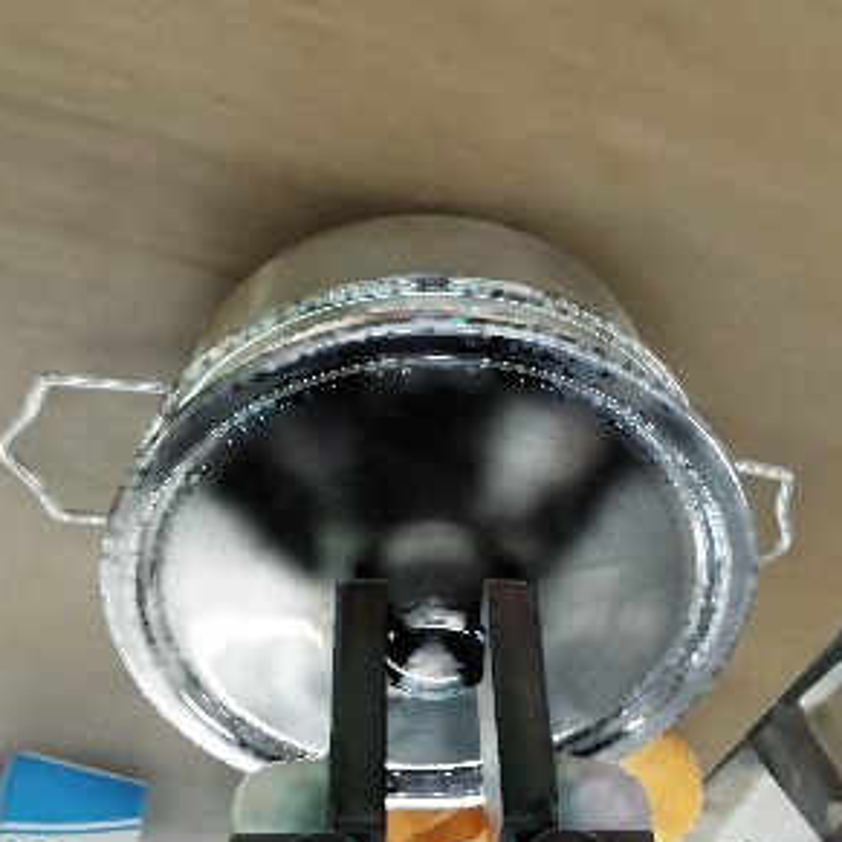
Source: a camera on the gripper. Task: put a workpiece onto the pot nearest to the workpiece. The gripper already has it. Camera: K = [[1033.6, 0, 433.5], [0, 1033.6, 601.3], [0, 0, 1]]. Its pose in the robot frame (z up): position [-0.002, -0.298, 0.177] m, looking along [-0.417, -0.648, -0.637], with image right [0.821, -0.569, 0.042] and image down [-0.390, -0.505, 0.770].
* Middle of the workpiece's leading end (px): [431, 602]
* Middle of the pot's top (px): [424, 524]
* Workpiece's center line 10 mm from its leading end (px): [433, 648]
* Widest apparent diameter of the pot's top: 572 px
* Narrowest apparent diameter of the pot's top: 407 px
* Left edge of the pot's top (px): [141, 539]
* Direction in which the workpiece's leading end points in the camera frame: [-0.04, -0.68, 0.73]
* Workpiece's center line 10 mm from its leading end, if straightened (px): [434, 654]
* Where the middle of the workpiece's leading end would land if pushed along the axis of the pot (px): [425, 482]

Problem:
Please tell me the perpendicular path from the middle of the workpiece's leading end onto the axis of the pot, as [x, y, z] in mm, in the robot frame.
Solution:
[-6.0, -8.4, 0.0]

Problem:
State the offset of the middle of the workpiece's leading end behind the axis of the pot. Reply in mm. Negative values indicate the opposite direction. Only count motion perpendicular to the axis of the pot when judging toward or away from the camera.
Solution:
-10

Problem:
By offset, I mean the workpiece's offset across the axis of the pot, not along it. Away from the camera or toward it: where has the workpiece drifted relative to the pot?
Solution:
Toward it

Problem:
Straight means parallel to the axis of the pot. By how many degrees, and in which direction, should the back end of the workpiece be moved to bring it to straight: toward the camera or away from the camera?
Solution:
8°, away from the camera

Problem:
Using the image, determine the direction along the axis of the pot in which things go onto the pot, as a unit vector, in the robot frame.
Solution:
[0.00, 0.00, -1.00]

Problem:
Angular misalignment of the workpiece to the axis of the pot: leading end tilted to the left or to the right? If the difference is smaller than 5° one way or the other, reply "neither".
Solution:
neither

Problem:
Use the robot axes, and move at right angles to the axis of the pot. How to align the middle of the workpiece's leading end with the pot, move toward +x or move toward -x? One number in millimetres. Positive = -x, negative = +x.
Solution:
6

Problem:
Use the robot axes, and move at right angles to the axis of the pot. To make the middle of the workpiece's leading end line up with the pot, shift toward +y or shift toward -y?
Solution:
-y
